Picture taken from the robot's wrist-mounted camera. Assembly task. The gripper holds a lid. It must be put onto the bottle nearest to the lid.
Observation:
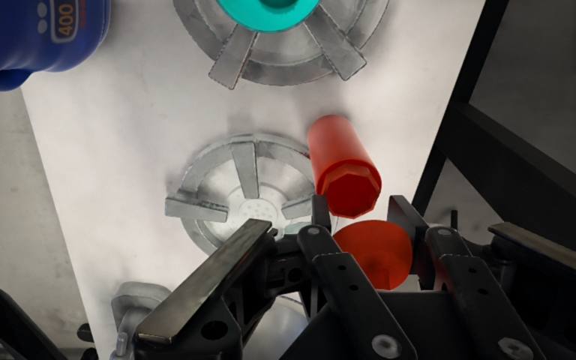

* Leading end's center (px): [367, 249]
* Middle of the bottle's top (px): [350, 196]
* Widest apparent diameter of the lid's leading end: 86 px
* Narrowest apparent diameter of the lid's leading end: 55 px
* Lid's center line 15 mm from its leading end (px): [374, 279]
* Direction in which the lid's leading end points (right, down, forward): [0.01, -0.61, 0.79]
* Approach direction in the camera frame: [0.04, -0.50, 0.86]
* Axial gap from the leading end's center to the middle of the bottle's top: 34.6 mm
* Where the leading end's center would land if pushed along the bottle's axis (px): [355, 203]
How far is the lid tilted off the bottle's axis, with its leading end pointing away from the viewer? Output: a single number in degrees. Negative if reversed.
-8
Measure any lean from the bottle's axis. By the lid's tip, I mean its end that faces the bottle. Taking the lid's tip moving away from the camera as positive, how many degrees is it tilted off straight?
-8°
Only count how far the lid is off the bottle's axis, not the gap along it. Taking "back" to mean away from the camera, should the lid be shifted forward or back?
forward
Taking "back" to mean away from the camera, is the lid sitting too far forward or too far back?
too far back
